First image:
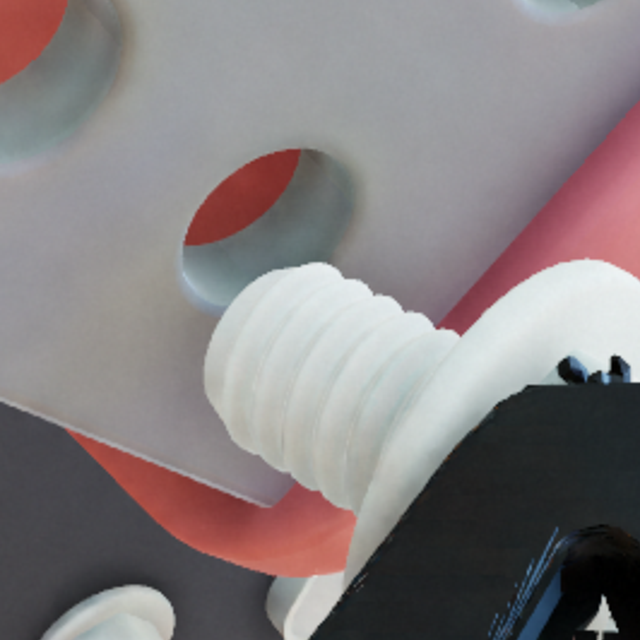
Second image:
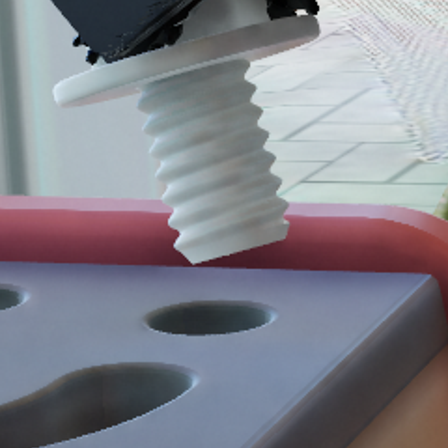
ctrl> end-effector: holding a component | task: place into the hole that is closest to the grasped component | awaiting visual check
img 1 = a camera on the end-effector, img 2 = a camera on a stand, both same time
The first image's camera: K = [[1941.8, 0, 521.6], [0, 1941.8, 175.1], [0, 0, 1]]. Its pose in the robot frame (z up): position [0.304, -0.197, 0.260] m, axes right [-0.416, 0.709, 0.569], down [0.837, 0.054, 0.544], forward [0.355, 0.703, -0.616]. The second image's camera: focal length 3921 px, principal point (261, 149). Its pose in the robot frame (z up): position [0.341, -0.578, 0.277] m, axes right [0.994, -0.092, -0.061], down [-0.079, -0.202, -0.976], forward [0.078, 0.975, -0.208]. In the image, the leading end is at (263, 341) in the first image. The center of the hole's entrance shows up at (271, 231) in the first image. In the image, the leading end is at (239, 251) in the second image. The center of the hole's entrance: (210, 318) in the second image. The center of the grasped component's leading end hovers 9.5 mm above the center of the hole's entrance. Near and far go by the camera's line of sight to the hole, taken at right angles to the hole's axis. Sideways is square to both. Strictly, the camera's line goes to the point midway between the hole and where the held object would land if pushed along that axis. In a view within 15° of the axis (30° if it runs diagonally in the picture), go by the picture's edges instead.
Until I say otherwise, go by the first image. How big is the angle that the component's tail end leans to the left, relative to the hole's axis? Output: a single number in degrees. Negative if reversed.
-17
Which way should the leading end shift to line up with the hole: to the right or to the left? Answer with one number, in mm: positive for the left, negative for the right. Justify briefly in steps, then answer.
Leading end at (263, 341), hole at (271, 231)
Gap along the axis ≈ 9.5 mm
Pushed straight in, it lands at (205, 270)
Its miss has a component of 75.0 px to the left
Scale that way ≈ 12.6 px/mm
Offset = 75.0 / 12.6 = 6.0 mm
=> -6.0
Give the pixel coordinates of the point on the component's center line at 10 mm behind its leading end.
(362, 397)
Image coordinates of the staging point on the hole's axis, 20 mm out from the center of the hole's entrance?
(403, 383)
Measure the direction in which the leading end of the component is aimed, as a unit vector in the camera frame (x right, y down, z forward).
[-0.79, -0.38, 0.48]
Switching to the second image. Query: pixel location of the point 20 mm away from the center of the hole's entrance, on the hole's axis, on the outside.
(200, 163)
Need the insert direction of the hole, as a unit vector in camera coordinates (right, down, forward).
[0.06, 0.98, 0.21]
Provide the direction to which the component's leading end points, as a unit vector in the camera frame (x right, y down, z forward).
[0.26, 0.96, -0.03]
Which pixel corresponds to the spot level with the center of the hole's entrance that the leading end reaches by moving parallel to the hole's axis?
(244, 325)
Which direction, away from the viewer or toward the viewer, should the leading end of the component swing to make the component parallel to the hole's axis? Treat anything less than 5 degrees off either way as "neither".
Away
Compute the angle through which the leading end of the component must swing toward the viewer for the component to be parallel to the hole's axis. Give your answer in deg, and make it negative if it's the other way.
-14
